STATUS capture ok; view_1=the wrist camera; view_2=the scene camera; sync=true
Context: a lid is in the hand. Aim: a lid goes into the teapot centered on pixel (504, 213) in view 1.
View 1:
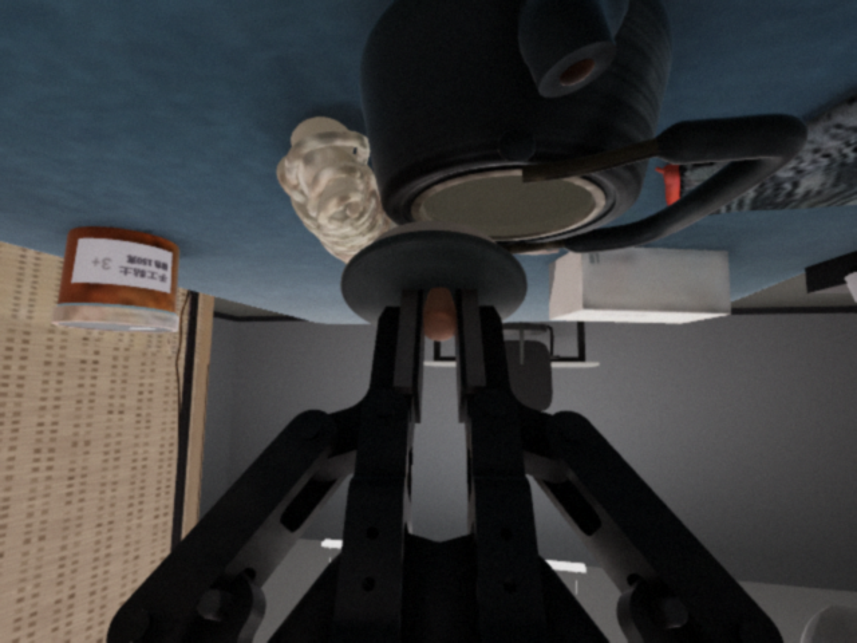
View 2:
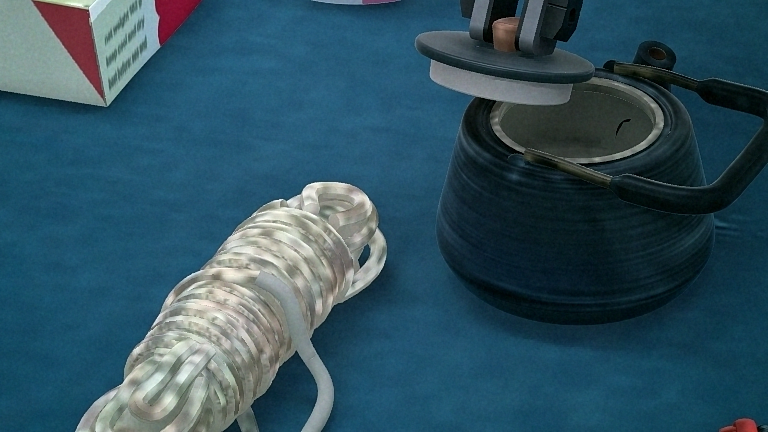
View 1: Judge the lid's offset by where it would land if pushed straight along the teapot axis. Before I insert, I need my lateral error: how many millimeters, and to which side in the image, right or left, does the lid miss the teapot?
23.3 mm, left
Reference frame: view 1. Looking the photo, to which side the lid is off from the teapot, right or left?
Left
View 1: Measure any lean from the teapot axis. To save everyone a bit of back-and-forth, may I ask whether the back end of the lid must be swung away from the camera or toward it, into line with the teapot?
Away
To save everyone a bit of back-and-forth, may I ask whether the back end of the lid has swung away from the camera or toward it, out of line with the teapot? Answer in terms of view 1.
Toward
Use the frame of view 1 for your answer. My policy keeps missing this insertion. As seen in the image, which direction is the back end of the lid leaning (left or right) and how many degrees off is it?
Right, 2 degrees
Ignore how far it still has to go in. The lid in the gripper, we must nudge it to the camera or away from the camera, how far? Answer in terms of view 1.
To the camera, 13.2 mm.
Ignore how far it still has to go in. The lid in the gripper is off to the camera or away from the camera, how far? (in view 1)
Away from the camera, 13.2 mm.
